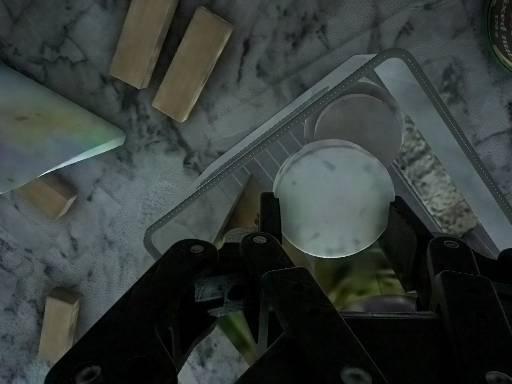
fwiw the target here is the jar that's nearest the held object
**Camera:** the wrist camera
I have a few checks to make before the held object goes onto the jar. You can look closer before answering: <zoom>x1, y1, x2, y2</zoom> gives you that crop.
<zoom>240, 30, 460, 250</zoom>
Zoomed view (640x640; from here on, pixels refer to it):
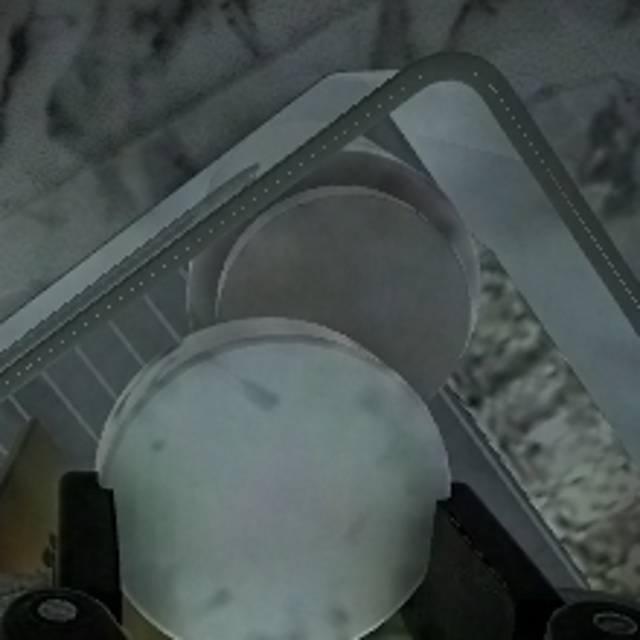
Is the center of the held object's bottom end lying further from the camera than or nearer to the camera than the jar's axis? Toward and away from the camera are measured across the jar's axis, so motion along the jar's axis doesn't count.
Further
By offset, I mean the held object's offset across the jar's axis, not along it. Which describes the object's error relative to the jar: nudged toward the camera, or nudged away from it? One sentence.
It's nudged away from the camera.
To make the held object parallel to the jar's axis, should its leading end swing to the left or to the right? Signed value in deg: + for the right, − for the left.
+7
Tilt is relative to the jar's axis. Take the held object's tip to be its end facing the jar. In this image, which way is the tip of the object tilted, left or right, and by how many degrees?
Left, 7 degrees
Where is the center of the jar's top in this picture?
(341, 320)
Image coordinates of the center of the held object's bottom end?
(257, 477)
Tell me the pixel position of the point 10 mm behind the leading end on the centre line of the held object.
(269, 498)
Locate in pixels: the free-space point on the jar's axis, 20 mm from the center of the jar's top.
(355, 350)
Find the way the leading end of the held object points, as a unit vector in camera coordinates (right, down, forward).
[0.01, -0.29, 0.96]
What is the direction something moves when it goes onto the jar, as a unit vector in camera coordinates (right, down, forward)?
[0.13, -0.34, 0.93]
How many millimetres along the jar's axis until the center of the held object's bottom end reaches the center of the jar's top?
Unclear from nearly end-on: about 23 to 44 mm. A look from the side would help.
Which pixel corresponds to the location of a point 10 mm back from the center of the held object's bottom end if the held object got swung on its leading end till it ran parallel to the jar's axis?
(260, 502)
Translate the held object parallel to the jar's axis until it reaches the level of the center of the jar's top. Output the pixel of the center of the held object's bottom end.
(249, 406)
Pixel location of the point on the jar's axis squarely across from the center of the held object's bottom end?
(368, 376)
